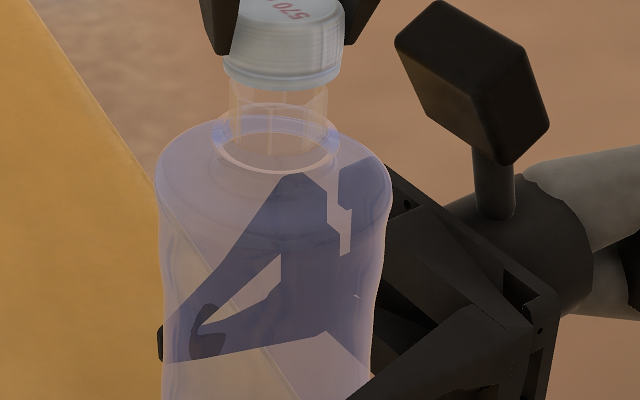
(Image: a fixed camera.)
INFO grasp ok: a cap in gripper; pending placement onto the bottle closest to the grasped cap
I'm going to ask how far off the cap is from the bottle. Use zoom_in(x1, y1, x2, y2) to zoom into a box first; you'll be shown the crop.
zoom_in(190, 0, 380, 190)
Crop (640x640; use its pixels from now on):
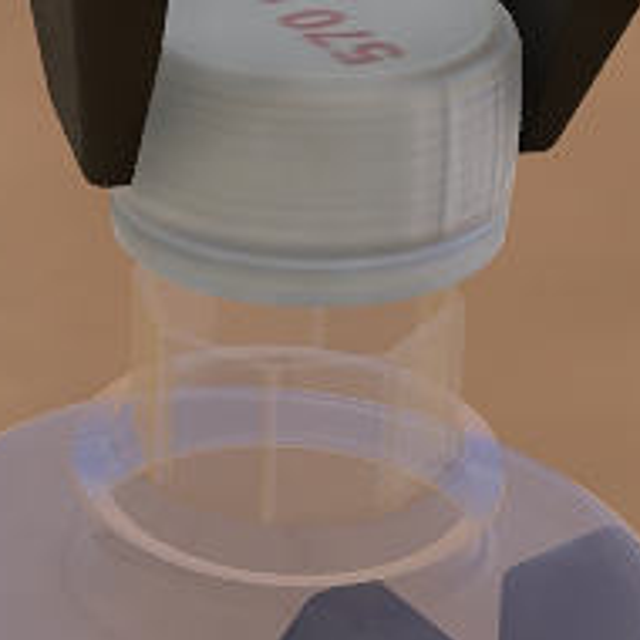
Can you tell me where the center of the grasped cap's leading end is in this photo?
(309, 230)
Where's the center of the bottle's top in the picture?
(297, 285)
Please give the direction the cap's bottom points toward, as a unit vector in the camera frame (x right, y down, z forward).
[-0.03, 0.87, 0.48]
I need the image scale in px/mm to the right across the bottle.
12.1
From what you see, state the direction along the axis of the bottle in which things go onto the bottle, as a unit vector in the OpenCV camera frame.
[-0.05, 0.81, 0.58]
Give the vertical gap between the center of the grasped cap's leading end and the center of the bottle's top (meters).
0.0062 m
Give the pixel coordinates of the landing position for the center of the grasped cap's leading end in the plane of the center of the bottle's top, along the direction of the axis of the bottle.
(306, 296)
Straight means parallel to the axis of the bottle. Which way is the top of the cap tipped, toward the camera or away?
away
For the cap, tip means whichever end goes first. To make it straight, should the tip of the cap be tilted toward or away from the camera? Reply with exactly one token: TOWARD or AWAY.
AWAY
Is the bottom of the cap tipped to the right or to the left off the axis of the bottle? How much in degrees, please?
right, 1 degree
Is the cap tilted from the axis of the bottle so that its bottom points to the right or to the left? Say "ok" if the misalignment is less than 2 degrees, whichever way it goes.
ok
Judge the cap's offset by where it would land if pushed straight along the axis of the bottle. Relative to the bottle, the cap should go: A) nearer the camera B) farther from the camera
B
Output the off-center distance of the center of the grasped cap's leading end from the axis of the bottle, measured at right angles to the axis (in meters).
0.0018 m
